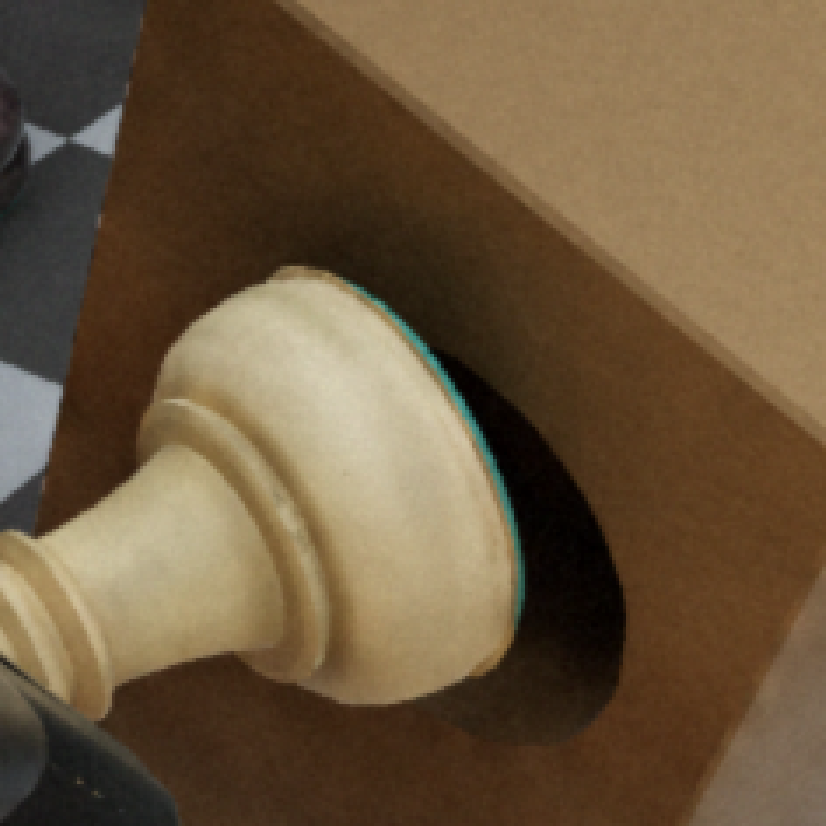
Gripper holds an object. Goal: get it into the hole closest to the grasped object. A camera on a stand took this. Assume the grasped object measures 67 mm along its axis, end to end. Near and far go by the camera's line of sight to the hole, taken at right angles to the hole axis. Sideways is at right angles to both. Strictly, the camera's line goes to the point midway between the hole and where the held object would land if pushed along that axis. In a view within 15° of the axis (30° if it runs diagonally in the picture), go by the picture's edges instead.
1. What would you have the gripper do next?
Swing the object's rear end 9° down in the image and 9° towards the camera, pivoting on its leading end. Move the object 5 mm down in the image and 7 mm away from the camera. Then slide it straight in.
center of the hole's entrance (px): [433, 539]
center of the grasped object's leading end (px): [394, 467]
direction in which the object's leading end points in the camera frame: [0.69, -0.38, 0.61]
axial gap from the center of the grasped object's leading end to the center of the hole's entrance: 4 mm
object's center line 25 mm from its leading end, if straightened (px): [105, 676]
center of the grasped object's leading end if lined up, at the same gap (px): [396, 568]
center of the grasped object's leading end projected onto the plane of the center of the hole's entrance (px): [432, 439]
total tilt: 13°
